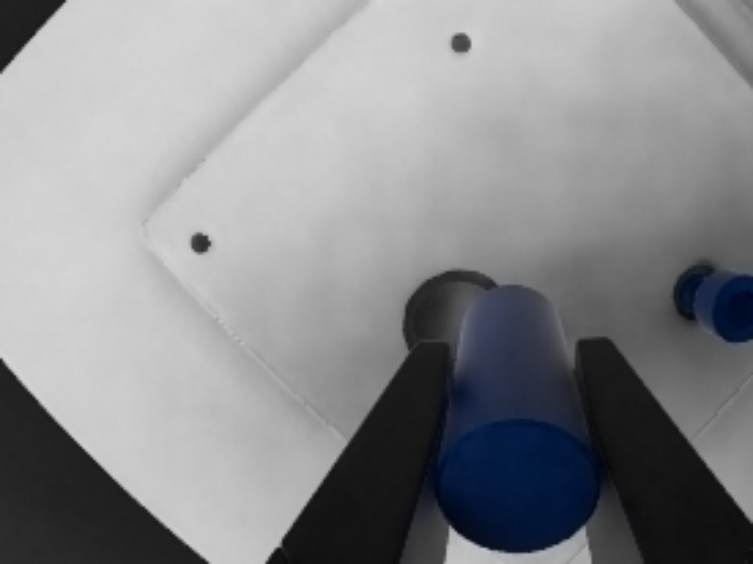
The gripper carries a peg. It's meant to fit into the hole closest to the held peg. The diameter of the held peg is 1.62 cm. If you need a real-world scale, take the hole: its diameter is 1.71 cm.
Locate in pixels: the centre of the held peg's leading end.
(511, 331)
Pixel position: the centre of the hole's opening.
(458, 325)
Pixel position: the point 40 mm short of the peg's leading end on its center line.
(516, 449)
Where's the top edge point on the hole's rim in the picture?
(458, 281)
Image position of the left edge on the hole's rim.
(412, 326)
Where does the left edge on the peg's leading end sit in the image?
(461, 330)
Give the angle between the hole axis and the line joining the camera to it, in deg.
15 deg
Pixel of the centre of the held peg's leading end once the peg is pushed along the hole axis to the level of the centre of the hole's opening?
(493, 308)
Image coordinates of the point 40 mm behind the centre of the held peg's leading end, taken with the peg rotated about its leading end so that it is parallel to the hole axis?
(579, 414)
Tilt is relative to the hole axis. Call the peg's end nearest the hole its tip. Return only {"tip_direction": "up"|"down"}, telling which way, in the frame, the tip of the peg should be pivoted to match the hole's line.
{"tip_direction": "down"}
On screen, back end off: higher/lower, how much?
Lower, 6°
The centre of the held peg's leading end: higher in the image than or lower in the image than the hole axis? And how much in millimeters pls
Higher, 3.2 mm
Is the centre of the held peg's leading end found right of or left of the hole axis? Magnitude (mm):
Right, 6.6 mm
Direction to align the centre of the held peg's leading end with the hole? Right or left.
Left
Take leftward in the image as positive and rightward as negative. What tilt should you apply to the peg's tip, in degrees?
10°
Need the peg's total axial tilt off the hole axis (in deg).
11 deg
